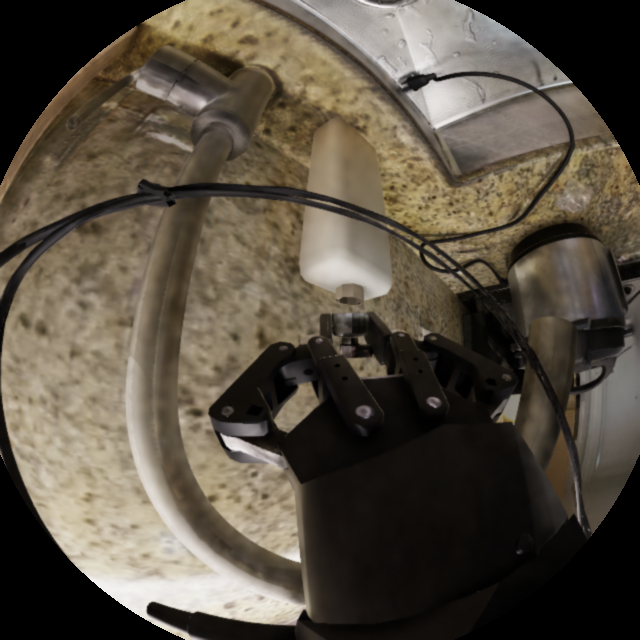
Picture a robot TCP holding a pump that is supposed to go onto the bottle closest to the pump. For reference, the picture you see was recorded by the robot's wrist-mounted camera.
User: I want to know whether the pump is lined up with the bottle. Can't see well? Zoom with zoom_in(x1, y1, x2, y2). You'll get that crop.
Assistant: zoom_in(290, 270, 390, 370)
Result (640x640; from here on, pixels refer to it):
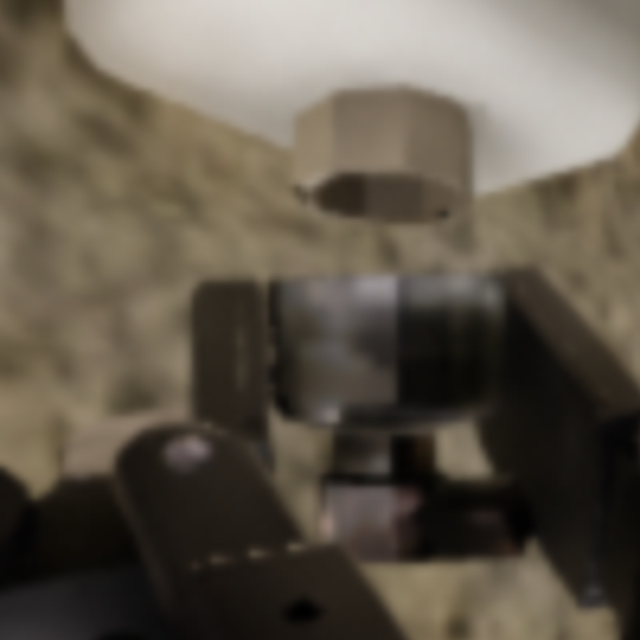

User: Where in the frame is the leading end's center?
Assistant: (385, 270)

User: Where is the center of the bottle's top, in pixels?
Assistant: (383, 197)

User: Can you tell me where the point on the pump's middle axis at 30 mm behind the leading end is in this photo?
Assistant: (382, 549)

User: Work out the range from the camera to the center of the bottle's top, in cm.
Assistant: 16.5 cm

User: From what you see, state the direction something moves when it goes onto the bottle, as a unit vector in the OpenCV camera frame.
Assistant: [0.05, -0.97, 0.25]

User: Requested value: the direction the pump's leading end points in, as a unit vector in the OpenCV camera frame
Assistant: [0.00, -1.00, -0.06]

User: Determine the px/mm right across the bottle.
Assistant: 9.3

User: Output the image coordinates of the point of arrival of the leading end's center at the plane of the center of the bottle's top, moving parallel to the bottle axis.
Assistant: (386, 197)

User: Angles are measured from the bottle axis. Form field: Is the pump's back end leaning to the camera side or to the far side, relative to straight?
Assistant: The back end leans 18.3° to the far side.

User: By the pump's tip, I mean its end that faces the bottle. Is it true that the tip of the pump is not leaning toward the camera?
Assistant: No

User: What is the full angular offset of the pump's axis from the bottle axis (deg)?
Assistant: 18.4 deg
